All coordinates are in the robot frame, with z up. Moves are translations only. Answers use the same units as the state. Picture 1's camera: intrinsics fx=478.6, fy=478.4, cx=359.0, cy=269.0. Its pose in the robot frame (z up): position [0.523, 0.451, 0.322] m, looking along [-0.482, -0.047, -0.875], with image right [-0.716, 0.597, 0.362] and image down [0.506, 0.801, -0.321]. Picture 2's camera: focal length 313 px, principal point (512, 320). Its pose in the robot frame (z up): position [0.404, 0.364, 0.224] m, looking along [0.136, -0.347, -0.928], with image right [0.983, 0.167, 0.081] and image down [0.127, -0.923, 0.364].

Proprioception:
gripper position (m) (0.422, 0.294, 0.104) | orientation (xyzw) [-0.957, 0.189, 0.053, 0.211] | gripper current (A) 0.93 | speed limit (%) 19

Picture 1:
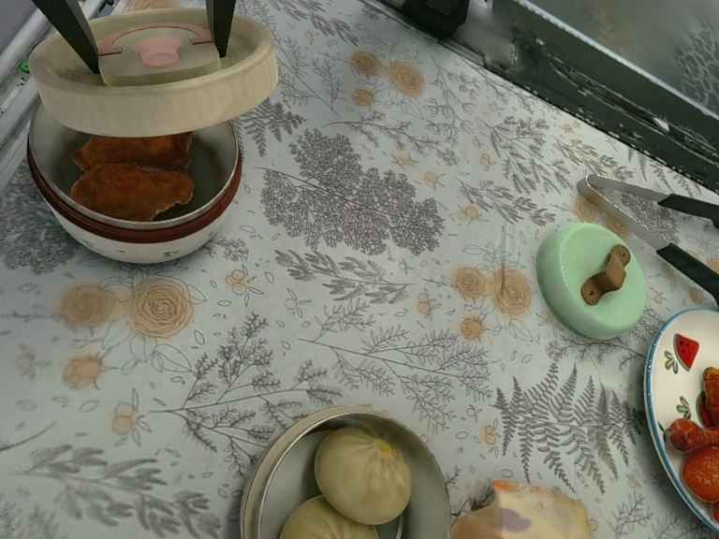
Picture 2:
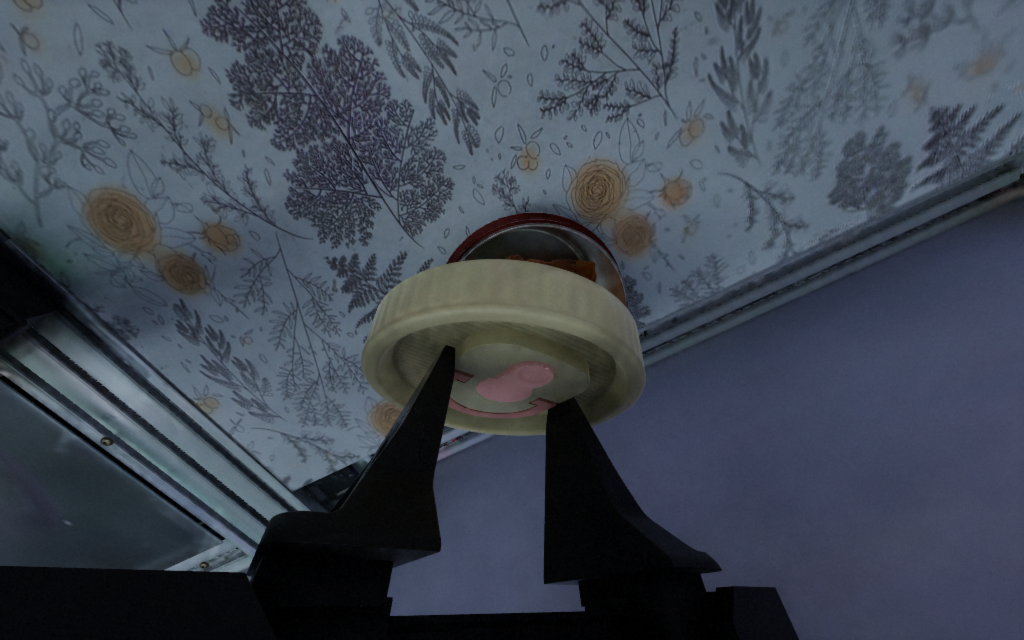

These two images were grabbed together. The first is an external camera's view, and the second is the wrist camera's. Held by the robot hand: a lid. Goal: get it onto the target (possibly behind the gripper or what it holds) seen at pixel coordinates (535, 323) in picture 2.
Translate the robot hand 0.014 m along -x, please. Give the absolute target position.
(0.408, 0.294, 0.104)

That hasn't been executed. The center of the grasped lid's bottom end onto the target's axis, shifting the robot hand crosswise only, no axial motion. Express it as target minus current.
(0.019, 0.005, 0.000)
